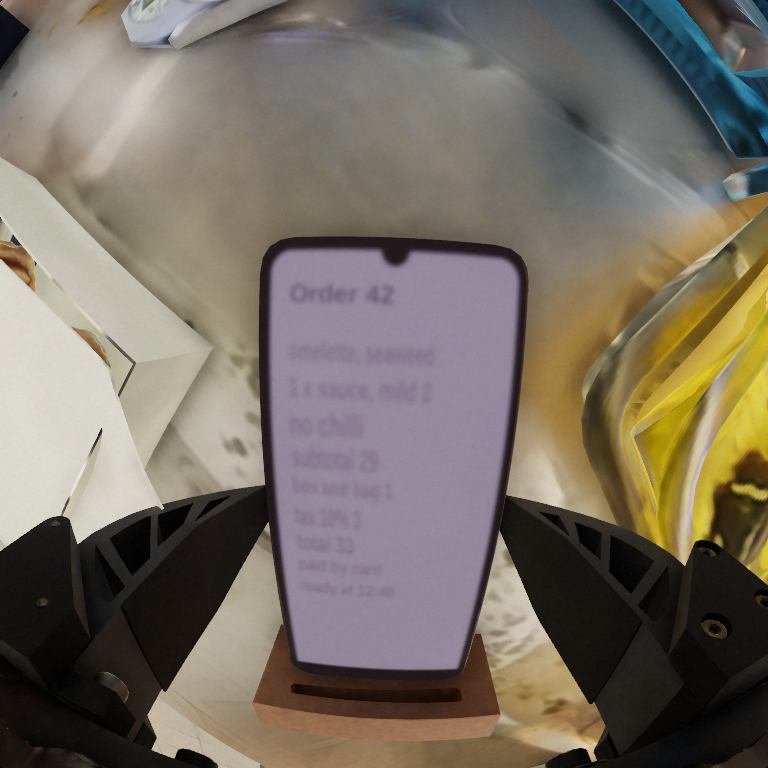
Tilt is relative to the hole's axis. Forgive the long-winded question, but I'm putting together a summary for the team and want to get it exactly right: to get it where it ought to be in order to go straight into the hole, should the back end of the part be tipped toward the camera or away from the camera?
Away
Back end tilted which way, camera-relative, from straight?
Toward the camera.
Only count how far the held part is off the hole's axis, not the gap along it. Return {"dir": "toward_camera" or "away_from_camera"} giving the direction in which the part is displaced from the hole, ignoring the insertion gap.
{"dir": "away_from_camera"}
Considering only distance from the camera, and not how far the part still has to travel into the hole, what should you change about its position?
Move it closer to the camera
